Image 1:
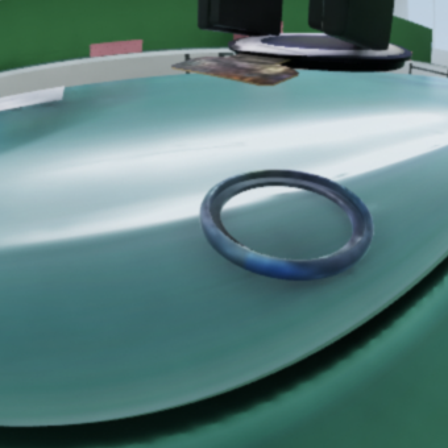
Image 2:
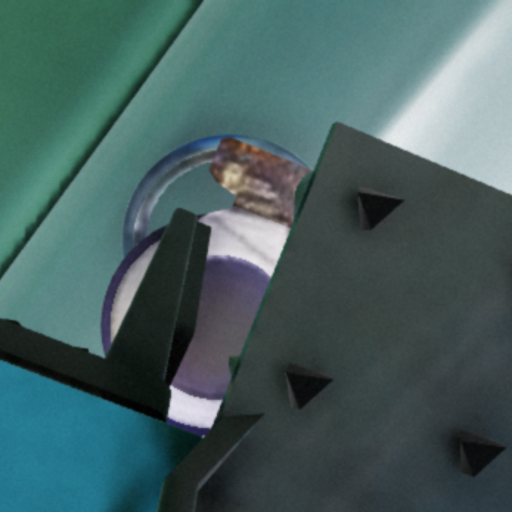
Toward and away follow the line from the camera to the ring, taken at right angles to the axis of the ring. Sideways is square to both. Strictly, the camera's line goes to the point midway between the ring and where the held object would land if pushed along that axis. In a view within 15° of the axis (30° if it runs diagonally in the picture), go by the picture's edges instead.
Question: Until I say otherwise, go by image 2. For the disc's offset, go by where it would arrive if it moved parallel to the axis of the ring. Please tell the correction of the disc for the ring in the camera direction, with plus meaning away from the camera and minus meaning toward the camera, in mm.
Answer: +4 mm
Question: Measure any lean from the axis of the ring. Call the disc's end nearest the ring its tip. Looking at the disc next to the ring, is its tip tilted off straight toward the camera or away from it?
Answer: Its tip is tilted off away from the camera.
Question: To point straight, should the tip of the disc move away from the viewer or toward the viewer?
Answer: toward
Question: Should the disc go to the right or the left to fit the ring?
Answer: It should go to the right.
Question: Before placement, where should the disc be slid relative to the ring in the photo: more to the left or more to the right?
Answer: It should be slid more to the right.
